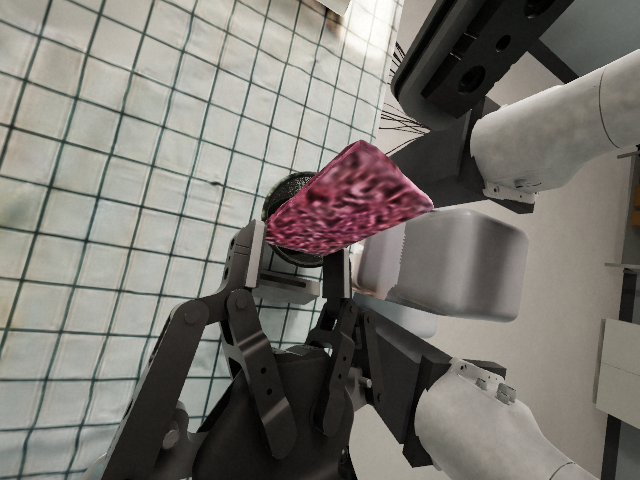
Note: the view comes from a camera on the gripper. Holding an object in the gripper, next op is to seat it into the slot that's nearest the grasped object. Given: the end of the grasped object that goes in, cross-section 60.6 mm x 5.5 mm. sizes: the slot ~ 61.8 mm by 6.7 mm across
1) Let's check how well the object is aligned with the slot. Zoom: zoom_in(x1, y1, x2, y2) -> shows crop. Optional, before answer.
zoom_in(80, 0, 430, 350)
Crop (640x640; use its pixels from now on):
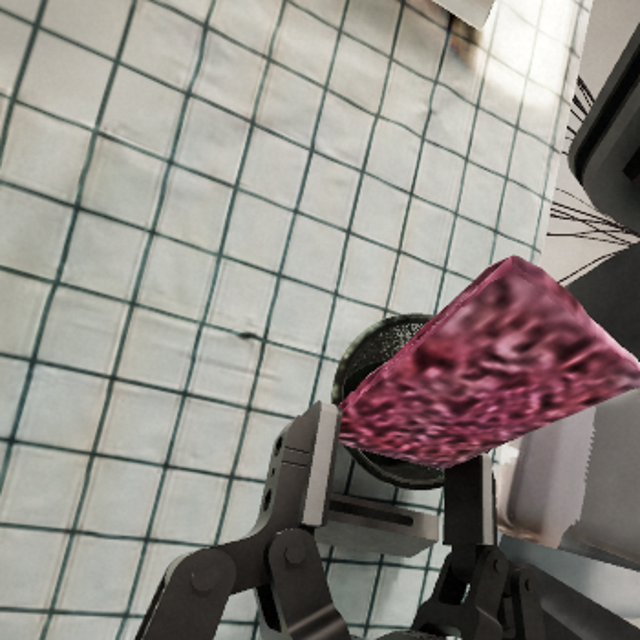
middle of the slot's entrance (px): (368, 512)
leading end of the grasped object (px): (386, 451)
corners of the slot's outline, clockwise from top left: (319, 497), (413, 517), (412, 526), (317, 507)
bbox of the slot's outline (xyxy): [317, 497, 413, 526]
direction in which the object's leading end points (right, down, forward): [-0.63, 0.34, 0.70]
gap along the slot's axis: 8.64 cm
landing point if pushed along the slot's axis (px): (328, 522)

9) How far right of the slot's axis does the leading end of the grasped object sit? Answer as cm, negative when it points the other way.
-2.28

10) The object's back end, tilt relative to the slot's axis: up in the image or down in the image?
down

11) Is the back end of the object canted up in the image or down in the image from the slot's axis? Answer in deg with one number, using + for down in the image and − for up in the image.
+7.2

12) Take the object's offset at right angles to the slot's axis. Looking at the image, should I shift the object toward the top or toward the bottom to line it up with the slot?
Shift it toward the top of the image.

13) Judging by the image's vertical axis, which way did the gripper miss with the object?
Down

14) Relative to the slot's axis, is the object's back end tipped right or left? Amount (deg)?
right, 9.6°

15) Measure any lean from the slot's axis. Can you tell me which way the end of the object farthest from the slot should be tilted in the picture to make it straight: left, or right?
Left

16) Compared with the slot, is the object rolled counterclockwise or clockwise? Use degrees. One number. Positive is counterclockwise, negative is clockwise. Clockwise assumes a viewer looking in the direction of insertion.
+6.8
